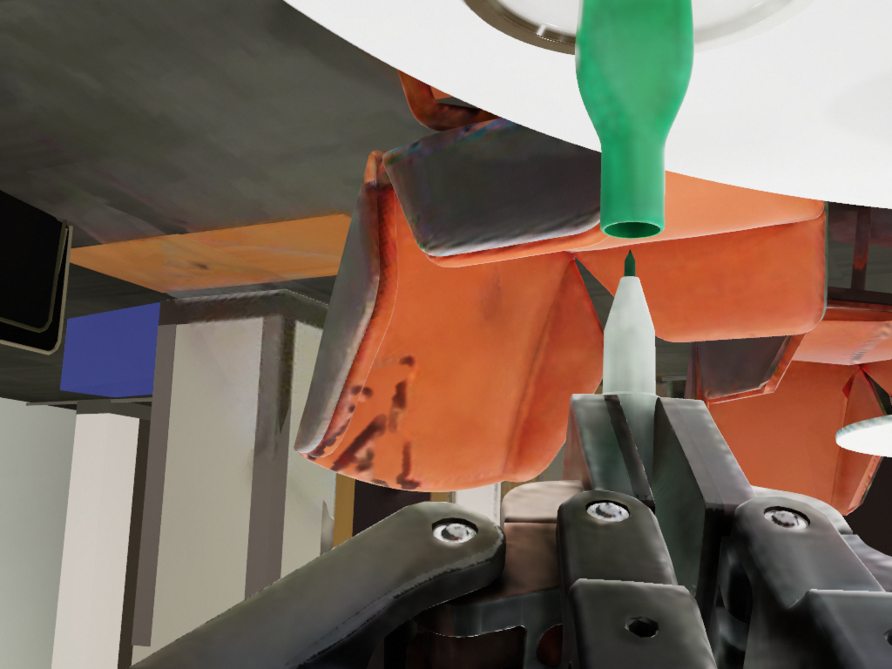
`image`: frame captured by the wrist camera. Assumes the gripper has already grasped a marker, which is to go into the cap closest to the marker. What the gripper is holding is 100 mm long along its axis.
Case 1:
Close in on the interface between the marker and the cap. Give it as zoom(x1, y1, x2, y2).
zoom(500, 120, 780, 400)
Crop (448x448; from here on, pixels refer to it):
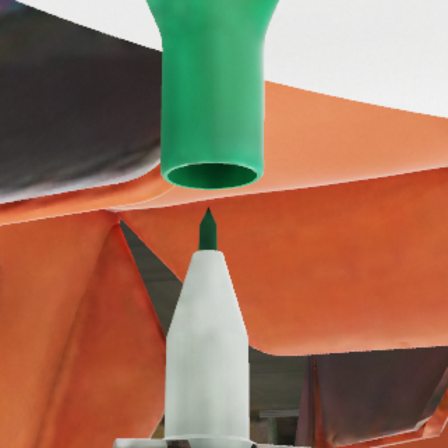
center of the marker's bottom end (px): [208, 206]
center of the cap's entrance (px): [212, 176]
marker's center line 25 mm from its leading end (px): [206, 444]
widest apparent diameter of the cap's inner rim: 89 px
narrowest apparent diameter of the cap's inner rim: 26 px
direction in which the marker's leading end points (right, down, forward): [0.04, -0.98, 0.18]
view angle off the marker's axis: 75°
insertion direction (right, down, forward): [0.04, -0.98, 0.19]
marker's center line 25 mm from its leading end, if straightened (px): [206, 444]
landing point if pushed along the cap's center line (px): [208, 171]
